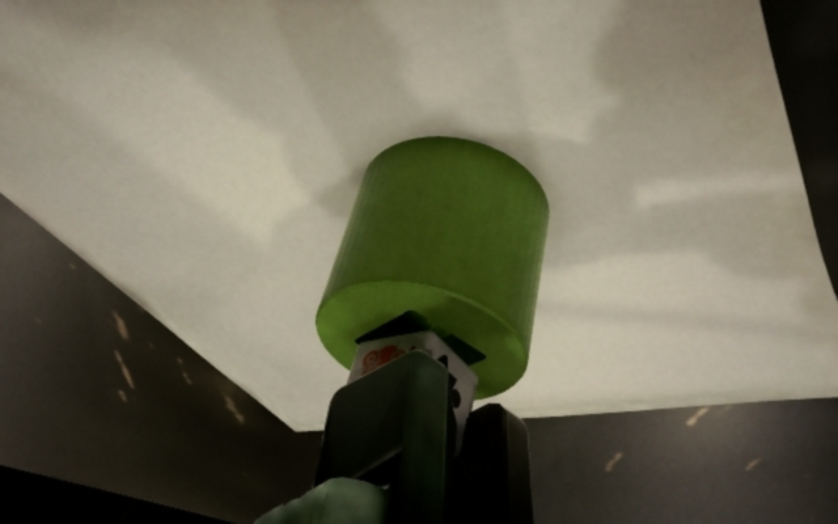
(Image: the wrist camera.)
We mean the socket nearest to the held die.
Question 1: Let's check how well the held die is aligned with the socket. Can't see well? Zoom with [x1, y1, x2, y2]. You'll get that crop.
[320, 240, 540, 460]
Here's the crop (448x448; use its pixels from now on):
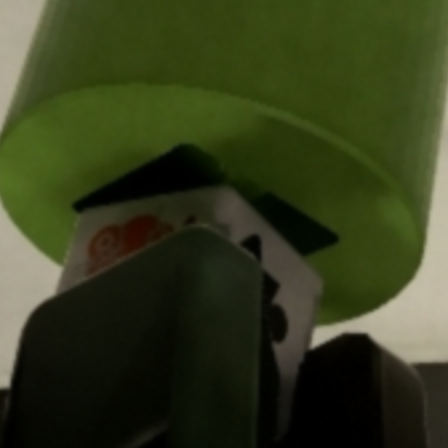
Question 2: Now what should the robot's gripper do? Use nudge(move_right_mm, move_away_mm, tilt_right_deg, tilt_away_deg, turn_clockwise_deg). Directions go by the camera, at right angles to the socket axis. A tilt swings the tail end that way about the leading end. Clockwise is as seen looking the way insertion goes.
nudge(-0.4, 0.1, 1, -1, -17)
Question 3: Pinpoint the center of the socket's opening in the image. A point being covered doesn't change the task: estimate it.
(203, 222)
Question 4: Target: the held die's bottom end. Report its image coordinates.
(203, 240)
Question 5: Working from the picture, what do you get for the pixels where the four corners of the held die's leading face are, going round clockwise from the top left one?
(76, 205), (230, 177), (330, 276), (179, 296)
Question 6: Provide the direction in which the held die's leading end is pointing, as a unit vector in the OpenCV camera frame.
[0.21, -0.79, 0.58]
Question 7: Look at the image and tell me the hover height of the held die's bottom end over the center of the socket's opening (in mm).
1.8 mm
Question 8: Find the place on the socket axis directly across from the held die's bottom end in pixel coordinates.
(199, 240)
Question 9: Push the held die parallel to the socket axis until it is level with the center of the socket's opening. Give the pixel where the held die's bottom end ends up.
(207, 223)
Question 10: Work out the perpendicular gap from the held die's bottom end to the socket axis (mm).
0.4 mm
